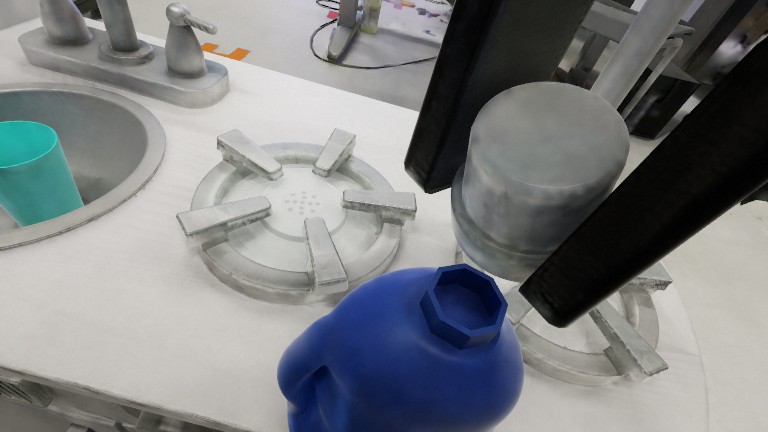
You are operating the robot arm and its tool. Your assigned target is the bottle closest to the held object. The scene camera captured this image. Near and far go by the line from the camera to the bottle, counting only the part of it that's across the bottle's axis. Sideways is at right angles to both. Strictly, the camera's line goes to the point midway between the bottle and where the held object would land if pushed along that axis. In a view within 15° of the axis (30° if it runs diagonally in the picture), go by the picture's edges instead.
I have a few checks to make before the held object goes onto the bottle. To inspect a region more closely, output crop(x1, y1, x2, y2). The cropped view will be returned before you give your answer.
crop(360, 50, 700, 390)
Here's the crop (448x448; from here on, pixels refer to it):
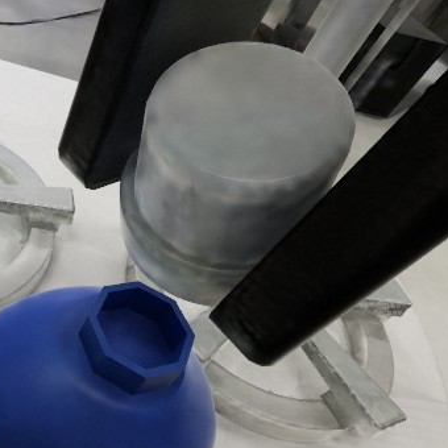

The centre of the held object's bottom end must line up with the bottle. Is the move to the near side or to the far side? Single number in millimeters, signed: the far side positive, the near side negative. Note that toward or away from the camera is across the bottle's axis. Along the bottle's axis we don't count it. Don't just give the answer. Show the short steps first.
Leading end at (210, 222), bottle at (142, 325)
Gap along the axis ≈ 26.6 mm
Pushed straight on, it lands at (140, 323)
Its miss has a component of 0.1 px to the far side
Scale that way ≈ 4.36 px/mm
Offset = 0.1 / 4.36 = 0.0 mm
So: 0.0

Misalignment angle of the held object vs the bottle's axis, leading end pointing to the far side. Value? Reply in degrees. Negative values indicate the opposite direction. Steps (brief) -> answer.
If it were straight, the held object would be seen about 54° from end-on
It's seen about 29° from end-on
Its rear end leans 54 - 29 = 25° to the near side, so its leading end points to the far side
So: +25

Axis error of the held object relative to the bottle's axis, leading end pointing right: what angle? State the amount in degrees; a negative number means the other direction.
+8

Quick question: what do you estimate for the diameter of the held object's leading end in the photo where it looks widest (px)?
191

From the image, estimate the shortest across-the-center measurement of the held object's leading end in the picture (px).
158

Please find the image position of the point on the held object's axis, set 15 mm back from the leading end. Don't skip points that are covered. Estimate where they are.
(229, 159)

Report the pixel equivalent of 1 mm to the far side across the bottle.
4.4

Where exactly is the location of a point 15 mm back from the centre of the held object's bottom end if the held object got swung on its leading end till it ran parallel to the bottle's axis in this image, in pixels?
(271, 134)

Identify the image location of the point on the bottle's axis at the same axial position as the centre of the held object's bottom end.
(213, 223)

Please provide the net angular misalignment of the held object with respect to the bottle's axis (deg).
27
